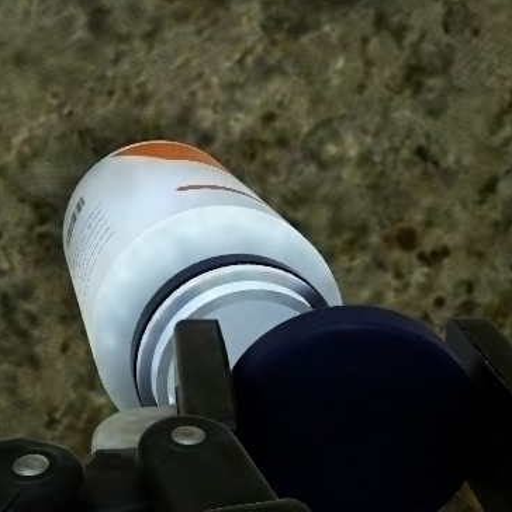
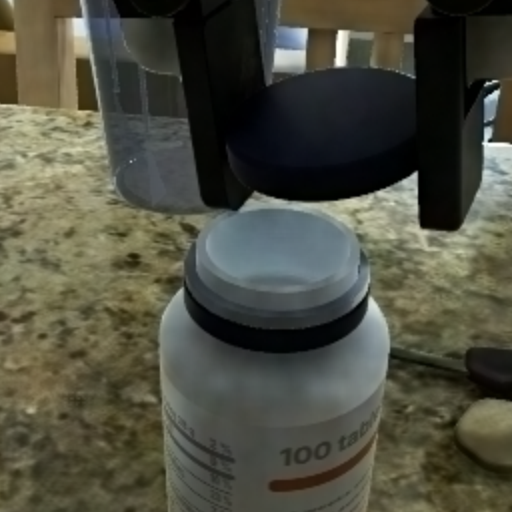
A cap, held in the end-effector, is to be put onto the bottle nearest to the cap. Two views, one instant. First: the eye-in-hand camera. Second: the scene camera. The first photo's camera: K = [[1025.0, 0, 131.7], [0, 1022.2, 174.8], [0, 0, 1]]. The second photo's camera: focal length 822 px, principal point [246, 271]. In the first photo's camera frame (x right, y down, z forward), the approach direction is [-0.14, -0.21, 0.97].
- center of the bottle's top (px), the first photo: [249, 379]
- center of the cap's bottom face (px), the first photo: [343, 416]
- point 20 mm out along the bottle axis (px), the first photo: [282, 431]
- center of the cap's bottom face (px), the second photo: [332, 143]
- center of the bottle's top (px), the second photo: [278, 244]
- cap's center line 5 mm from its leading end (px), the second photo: [329, 119]
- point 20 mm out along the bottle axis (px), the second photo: [282, 154]
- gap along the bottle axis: 22.7 mm
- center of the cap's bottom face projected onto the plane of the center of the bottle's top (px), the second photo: [323, 247]
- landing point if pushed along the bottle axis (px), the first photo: [298, 360]
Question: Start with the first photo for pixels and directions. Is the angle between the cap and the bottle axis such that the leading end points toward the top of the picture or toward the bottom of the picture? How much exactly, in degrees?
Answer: up, 8 deg
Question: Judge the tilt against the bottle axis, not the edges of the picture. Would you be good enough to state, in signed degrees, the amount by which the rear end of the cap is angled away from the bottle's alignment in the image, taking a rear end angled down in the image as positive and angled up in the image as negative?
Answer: +8°
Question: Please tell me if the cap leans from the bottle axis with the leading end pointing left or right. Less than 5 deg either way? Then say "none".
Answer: right
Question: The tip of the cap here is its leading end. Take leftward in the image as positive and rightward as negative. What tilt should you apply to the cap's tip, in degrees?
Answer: 8°
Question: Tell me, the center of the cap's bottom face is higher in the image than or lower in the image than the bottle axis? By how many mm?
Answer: higher, 3.1 mm
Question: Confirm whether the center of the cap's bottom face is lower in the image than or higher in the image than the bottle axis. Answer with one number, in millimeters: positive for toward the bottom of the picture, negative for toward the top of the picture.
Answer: -3.1
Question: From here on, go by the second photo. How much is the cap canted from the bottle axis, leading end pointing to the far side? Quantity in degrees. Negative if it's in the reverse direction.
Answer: 5
